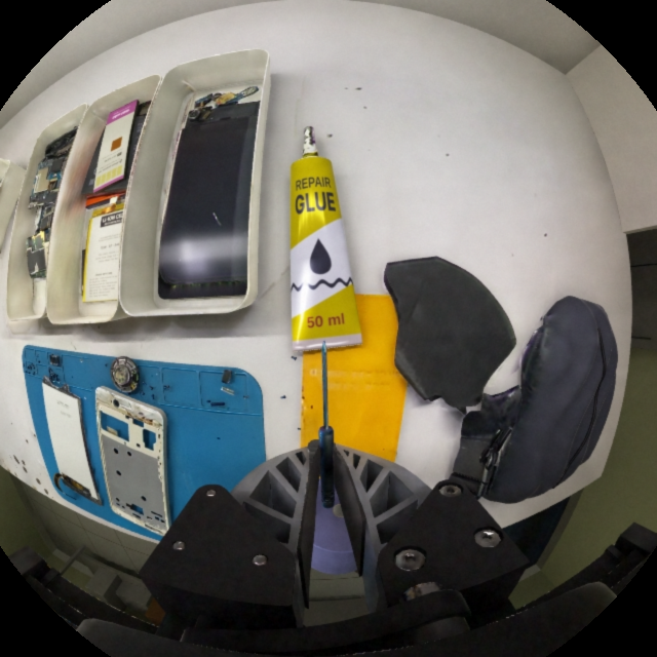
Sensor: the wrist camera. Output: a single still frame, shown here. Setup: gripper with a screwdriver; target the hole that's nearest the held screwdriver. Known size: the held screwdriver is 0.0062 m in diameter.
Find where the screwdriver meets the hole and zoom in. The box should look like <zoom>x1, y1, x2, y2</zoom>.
<zoom>280, 430, 390, 540</zoom>
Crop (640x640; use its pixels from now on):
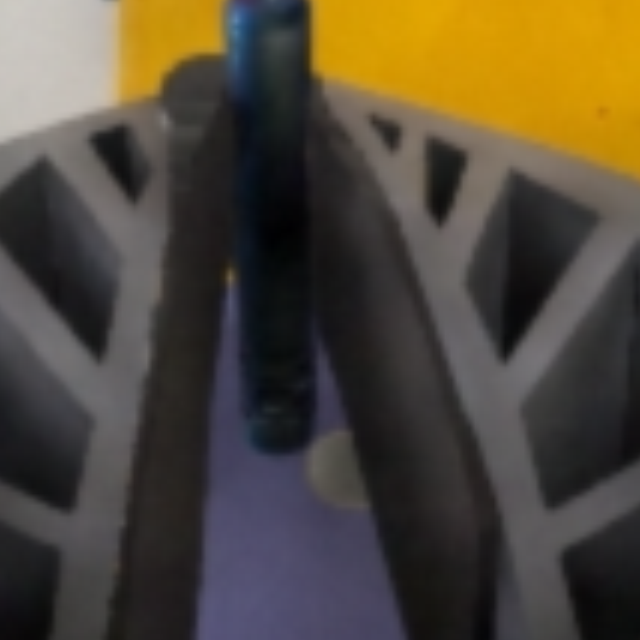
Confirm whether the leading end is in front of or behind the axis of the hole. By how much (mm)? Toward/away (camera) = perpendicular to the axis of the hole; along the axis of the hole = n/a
2.6 mm in front
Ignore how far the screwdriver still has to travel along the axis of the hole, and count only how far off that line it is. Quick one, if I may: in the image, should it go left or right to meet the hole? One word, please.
right
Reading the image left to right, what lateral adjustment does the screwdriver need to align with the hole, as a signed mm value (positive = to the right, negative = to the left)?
+6.6 mm
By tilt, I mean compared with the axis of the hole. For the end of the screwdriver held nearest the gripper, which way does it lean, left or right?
left
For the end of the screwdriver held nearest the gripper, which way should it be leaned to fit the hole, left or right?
right
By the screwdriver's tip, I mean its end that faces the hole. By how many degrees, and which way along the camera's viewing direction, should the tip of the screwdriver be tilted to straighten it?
10° away from the camera
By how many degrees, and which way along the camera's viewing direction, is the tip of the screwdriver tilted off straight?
10° toward the camera
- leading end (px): (279, 434)
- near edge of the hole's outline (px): (349, 503)
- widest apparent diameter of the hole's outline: 86 px
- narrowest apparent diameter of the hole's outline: 68 px
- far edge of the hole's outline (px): (357, 434)
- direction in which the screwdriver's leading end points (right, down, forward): [0.02, 0.98, 0.17]
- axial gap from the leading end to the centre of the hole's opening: 8.5 mm
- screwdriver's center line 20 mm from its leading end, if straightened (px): (293, 295)
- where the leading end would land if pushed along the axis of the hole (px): (274, 483)
